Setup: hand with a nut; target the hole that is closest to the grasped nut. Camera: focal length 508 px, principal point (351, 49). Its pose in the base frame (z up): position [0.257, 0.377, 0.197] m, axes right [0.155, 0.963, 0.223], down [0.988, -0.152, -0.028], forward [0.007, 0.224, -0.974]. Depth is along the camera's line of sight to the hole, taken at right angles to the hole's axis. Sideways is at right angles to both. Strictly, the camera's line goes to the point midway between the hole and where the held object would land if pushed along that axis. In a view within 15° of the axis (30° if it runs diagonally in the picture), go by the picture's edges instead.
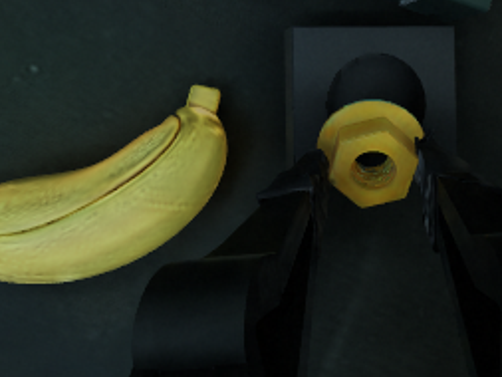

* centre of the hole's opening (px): (377, 104)
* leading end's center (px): (371, 148)
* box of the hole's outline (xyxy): [326, 52, 425, 156]
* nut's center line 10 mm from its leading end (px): (372, 166)
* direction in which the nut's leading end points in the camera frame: [-0.01, -0.35, 0.94]
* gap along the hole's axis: 15.0 mm
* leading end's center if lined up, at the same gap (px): (390, 108)
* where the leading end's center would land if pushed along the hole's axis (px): (360, 141)

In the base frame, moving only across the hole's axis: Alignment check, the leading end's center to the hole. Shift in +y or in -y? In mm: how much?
+y, 8.1 mm

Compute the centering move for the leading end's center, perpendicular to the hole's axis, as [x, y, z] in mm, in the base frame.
[-11.4, 8.1, 0.0]

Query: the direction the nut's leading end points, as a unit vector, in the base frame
[-0.34, 0.26, -0.90]

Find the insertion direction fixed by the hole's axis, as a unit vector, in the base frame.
[0.00, 0.00, -1.00]

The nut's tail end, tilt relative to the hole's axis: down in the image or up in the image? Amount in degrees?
down, 25°

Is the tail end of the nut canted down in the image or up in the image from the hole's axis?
down
